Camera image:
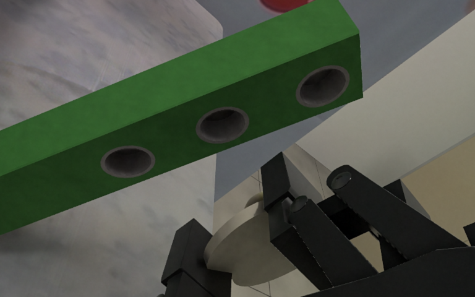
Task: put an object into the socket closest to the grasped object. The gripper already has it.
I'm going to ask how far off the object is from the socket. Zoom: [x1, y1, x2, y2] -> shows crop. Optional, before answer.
[140, 80, 300, 240]
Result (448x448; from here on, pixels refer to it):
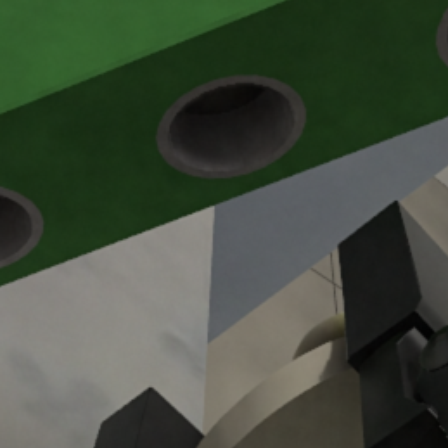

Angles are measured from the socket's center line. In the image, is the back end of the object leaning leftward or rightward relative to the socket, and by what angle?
Rightward, 8°

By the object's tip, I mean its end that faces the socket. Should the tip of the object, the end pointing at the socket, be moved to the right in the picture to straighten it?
Yes

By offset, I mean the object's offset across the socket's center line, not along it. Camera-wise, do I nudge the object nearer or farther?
nearer

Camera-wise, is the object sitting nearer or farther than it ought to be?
farther
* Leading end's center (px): [335, 330]
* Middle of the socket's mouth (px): [232, 129]
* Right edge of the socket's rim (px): [294, 111]
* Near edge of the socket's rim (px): [218, 87]
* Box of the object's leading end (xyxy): [289, 299, 381, 360]
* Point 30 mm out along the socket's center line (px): [292, 351]
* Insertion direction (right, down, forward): [-0.22, -0.77, 0.60]
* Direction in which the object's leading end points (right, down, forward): [-0.36, -0.72, 0.59]
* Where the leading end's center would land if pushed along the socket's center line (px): [282, 153]
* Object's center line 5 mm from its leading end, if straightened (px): [347, 370]
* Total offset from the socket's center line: 8.5 mm
